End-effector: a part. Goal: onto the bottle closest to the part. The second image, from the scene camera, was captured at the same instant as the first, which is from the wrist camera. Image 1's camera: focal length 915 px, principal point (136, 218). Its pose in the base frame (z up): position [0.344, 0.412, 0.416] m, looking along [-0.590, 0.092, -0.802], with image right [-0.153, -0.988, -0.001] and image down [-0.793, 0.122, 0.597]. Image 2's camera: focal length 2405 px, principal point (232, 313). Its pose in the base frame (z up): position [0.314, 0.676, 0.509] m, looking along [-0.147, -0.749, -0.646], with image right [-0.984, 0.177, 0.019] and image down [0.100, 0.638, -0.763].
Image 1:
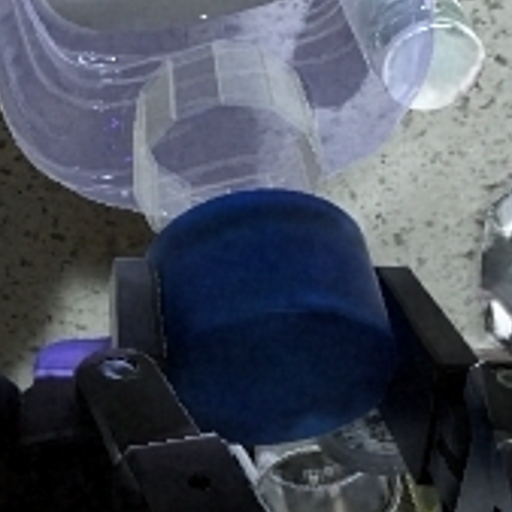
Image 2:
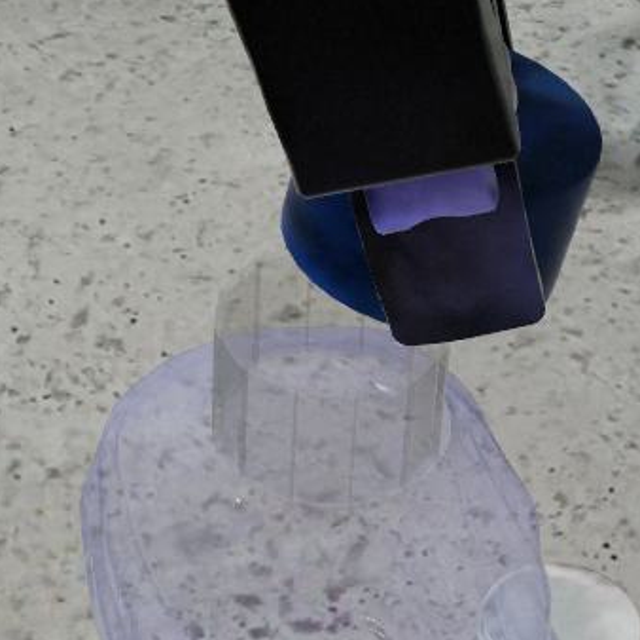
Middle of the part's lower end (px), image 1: (252, 263)
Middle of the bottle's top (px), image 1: (229, 182)
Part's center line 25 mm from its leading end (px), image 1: (272, 378)
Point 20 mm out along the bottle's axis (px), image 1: (239, 249)
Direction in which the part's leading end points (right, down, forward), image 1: [-0.05, -0.74, 0.67]
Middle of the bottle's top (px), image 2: (333, 318)
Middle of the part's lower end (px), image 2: (415, 252)
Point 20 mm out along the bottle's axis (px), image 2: (339, 212)
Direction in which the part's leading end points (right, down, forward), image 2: [-0.21, 0.78, 0.59]
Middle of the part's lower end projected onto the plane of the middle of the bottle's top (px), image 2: (411, 299)
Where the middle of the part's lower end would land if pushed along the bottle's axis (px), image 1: (248, 233)

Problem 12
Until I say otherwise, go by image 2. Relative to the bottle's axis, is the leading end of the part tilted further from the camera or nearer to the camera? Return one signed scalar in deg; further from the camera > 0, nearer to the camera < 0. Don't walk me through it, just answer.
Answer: -4.0

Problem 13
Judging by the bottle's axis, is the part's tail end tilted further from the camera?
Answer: Yes

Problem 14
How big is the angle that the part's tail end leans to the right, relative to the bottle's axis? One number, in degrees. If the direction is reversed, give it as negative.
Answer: 10.5

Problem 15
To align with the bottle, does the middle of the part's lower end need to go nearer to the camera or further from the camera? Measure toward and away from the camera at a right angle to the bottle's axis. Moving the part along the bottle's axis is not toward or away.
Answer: Nearer

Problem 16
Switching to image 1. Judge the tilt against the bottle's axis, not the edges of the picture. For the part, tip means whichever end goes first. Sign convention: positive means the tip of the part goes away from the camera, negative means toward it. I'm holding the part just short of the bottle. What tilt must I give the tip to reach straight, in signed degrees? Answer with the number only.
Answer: 11.2

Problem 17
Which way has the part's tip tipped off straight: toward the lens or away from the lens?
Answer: Toward the lens, by 11.2°.

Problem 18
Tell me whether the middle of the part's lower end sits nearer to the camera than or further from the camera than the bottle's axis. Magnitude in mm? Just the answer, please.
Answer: Further, 13 mm

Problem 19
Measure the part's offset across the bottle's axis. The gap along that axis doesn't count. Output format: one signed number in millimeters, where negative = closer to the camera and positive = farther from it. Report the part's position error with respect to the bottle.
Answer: 13
